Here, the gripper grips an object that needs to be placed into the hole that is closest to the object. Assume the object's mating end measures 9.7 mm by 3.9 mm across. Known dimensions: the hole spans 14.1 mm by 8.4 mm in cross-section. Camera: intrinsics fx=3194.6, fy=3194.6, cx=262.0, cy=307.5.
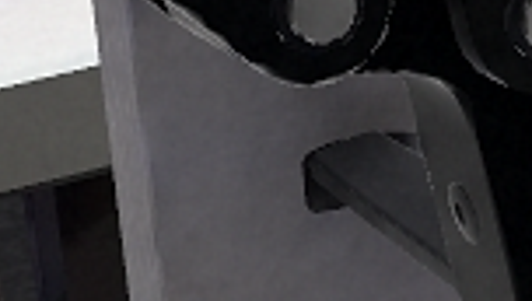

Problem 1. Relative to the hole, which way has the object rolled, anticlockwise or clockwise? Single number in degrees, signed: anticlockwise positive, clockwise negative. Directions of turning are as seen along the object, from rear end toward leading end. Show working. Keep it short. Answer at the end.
Across its leading end, its midline runs from (307, 166) to (377, 137)
Matched to the hole, that would run from (306, 160) to (378, 143)
So it's rolled about 9° anticlockwise
Final answer: 9

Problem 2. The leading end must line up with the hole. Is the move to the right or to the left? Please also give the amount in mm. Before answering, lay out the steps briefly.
Leading end at (342, 152), hole at (365, 169)
Gap along the axis ≈ 2.3 mm
Pushed straight in, it lands at (337, 144)
Its miss has a component of 28.7 px to the left
Scale that way ≈ 8.9 px/mm
Offset = 28.7 / 8.9 = 3.2 mm
Final answer: right, 3.2 mm

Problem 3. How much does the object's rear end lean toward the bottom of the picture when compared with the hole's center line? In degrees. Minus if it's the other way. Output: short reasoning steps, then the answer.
Leading end at (342, 152)
10 mm back along its center line: (377, 175)
If it were straight, that would be at (365, 186)
The difference has a component of 9.4 px toward the top of the picture
At about 8.77 px/mm, that's 9.4 / 8.77 = 1.1 mm
Its rear end leans asin(1.1 / 10) = 6° that way, so its leading end points toward the bottom of the picture
Final answer: -6

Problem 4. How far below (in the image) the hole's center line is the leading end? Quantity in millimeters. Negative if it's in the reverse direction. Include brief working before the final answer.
Leading end at (342, 152), hole at (365, 169)
Gap along the axis ≈ 2.3 mm
Pushed straight in, it lands at (337, 144)
Its miss has a component of 27.3 px toward the top of the picture
Scale that way ≈ 8.5 px/mm
Offset = 27.3 / 8.5 = 3.2 mm
Final answer: -3.2

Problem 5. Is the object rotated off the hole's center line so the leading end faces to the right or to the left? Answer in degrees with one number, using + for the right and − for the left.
-7

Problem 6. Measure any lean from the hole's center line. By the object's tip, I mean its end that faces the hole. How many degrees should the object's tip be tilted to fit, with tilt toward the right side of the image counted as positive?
7°
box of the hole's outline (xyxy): [302, 131, 428, 213]
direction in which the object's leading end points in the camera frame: [-0.35, -0.29, 0.89]
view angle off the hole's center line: 27°
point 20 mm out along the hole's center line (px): (414, 240)
